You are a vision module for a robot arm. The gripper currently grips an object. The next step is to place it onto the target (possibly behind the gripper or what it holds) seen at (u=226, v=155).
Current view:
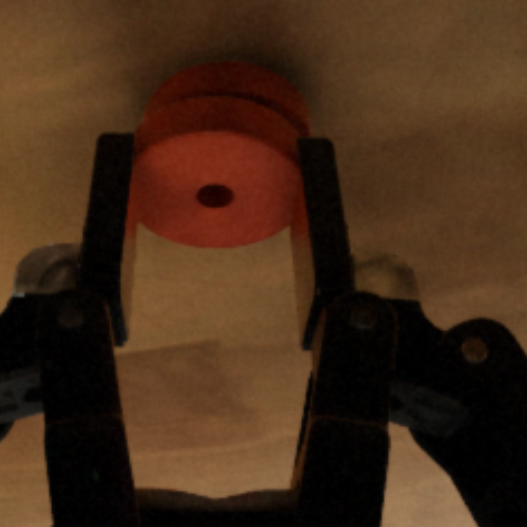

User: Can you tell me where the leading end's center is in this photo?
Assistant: (215, 158)

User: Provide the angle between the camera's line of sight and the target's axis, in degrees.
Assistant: 47

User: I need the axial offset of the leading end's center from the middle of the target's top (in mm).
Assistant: 4.4

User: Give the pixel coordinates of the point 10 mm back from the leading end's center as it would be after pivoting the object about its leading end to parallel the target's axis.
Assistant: (215, 194)

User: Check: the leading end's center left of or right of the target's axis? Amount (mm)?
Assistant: 2.2 mm left

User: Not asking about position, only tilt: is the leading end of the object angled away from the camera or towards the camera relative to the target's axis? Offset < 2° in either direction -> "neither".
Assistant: neither

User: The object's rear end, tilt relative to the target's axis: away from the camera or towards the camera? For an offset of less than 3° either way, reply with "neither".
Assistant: neither

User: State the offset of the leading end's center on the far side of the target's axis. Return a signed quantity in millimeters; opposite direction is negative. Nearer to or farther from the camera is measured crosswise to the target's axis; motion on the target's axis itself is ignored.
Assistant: -3.7

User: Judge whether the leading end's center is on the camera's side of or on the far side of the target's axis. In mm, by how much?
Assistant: 3.7 mm to the camera's side
